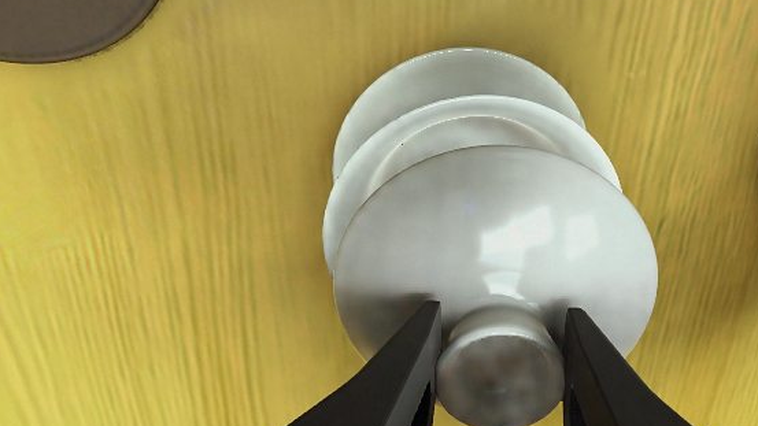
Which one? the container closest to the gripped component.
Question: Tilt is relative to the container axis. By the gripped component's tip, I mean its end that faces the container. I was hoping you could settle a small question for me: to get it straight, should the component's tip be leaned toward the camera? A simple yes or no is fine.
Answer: Yes
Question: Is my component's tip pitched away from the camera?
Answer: Yes.
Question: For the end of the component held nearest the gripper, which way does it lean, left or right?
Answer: left
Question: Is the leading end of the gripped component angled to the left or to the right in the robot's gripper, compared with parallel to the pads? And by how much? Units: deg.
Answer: 3 degrees left
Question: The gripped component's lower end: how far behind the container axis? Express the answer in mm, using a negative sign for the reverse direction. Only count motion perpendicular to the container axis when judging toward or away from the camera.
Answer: -7.1
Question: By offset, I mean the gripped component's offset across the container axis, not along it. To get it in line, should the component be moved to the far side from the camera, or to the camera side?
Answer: To the far side from the camera, 7.1 mm.
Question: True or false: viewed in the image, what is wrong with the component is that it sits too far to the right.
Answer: True
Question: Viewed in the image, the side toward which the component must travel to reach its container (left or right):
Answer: Left
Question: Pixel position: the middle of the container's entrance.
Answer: (478, 238)
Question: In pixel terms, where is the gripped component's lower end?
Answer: (496, 289)
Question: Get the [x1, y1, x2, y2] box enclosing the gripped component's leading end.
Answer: [334, 143, 656, 406]
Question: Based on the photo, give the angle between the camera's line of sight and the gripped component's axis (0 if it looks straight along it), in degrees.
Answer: 37
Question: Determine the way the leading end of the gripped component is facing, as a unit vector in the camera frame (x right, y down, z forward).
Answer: [-0.04, -0.40, 0.92]
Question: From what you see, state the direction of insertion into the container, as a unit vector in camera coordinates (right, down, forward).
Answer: [-0.16, -0.40, 0.90]
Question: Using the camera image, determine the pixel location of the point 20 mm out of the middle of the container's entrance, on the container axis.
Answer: (487, 280)
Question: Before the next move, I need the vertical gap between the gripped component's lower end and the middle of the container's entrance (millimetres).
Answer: 33.3
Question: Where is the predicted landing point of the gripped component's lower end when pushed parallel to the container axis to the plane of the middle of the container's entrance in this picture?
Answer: (479, 217)
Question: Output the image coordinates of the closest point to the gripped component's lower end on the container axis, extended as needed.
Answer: (495, 314)
